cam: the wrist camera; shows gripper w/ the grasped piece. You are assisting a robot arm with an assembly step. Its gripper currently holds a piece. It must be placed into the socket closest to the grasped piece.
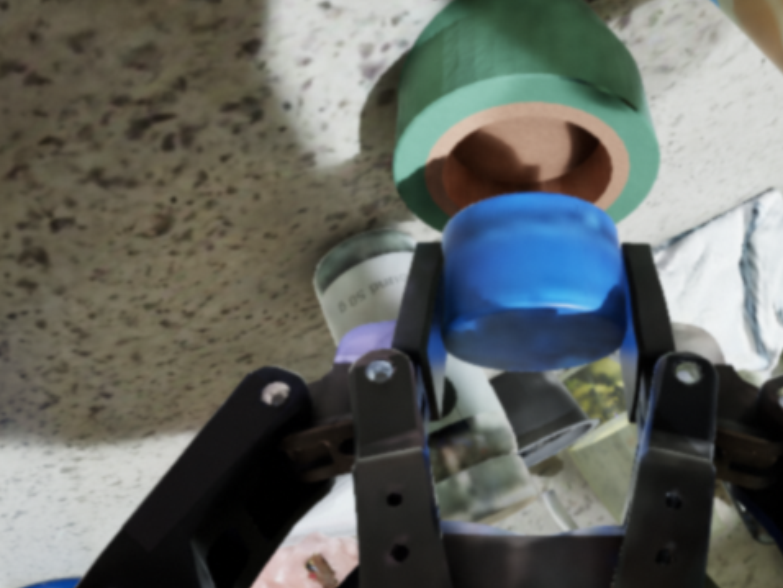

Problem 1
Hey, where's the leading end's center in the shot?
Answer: (529, 237)
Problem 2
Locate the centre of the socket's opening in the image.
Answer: (527, 177)
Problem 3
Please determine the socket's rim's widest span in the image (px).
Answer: 170
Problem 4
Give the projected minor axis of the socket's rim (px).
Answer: 110
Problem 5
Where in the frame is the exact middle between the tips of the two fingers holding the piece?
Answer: (533, 270)
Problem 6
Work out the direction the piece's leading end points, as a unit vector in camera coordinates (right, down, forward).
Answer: [0.00, -0.91, 0.41]
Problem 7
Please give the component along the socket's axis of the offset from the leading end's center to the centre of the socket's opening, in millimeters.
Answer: 18.3
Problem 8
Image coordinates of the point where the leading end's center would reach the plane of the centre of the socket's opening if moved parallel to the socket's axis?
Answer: (525, 178)
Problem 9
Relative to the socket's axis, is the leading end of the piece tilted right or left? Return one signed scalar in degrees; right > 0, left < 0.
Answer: 1
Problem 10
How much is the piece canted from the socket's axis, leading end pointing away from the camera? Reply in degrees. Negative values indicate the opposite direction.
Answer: -6
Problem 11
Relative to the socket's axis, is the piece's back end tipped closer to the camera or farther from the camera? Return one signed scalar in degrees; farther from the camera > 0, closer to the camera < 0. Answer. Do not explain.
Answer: 6
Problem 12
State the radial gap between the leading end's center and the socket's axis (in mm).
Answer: 0.7
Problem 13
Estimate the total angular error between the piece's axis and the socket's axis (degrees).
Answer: 6
